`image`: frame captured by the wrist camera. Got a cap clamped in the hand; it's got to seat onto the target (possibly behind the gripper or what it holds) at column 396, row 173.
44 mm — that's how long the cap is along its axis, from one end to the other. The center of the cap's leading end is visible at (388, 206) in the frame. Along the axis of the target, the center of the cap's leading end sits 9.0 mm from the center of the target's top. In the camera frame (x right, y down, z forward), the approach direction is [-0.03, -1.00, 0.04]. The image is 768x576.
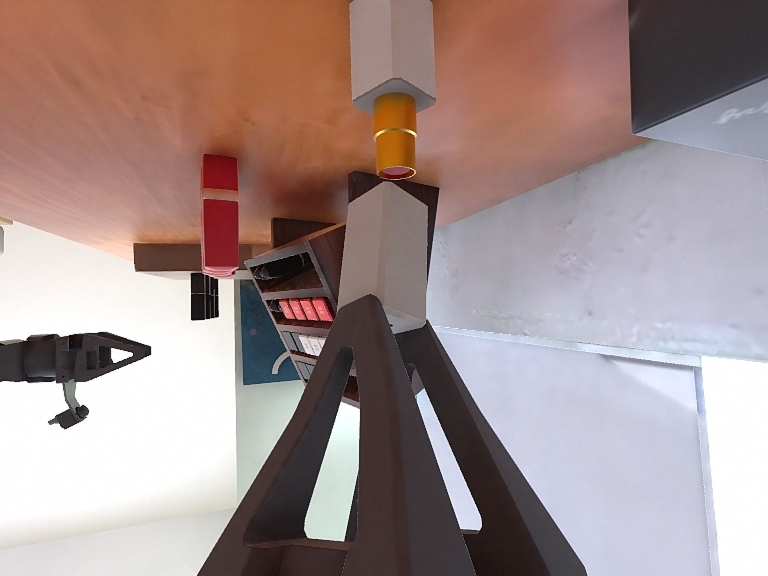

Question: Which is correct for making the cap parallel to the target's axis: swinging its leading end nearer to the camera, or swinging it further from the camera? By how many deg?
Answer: nearer, 21°
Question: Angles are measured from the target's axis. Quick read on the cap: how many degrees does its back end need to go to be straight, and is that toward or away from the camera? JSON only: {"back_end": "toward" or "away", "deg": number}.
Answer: {"back_end": "away", "deg": 21}
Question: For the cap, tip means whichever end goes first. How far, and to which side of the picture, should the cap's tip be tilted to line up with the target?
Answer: 4° to the left
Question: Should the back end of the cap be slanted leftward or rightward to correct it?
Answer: It should be slanted rightward.
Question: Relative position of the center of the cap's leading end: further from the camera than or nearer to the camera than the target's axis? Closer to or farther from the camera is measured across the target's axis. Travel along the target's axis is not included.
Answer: further
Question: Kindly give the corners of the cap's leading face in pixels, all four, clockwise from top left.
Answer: (345, 205), (387, 179), (430, 208), (388, 229)
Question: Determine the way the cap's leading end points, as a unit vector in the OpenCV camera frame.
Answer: [0.06, -0.92, 0.39]
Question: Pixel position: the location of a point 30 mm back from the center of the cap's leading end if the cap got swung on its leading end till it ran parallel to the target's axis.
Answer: (390, 291)
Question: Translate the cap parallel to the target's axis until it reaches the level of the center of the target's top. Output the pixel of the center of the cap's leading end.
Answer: (387, 181)
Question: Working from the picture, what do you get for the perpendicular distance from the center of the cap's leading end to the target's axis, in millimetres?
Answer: 9.4 mm
